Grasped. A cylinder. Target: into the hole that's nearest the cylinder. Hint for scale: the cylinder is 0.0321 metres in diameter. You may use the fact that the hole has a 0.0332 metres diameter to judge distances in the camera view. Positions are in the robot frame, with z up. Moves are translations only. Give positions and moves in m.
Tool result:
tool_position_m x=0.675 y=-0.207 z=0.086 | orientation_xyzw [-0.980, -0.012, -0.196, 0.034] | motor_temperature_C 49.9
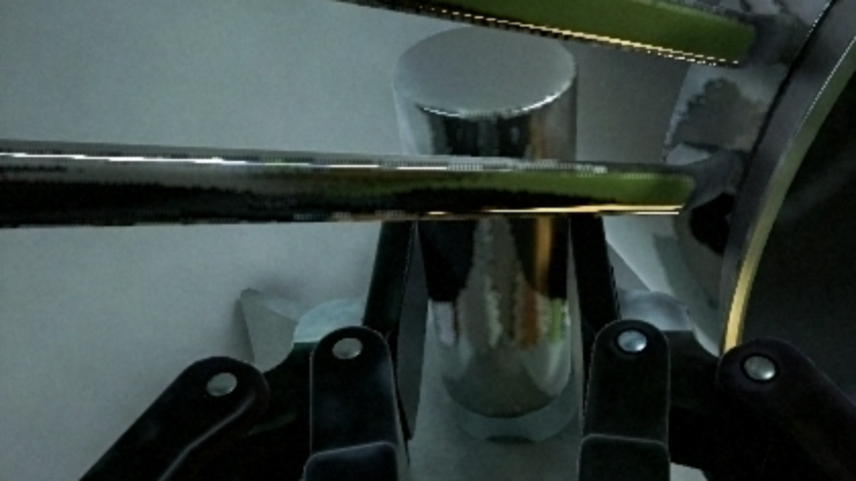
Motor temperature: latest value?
49.9 C

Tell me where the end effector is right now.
x=0.675 y=-0.207 z=0.086
